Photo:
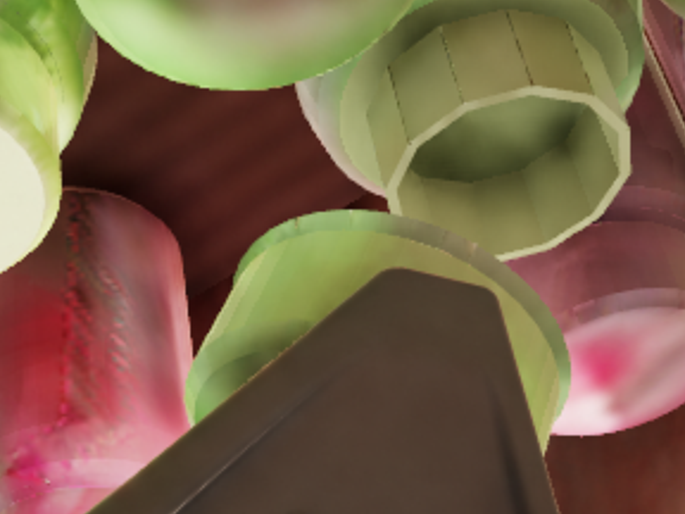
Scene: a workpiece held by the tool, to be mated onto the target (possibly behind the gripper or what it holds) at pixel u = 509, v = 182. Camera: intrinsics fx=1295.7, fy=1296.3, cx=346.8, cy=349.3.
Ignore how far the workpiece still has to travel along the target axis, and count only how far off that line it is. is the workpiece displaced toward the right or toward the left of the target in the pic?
toward the left
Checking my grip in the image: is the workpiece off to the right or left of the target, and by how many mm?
Left, 18.0 mm
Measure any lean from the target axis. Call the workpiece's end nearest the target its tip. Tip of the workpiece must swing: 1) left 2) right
1
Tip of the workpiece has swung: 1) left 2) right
2
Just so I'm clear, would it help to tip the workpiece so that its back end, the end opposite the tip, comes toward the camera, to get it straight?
No
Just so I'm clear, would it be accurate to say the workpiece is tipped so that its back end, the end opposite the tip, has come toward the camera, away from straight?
Yes
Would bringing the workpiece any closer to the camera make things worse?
Yes
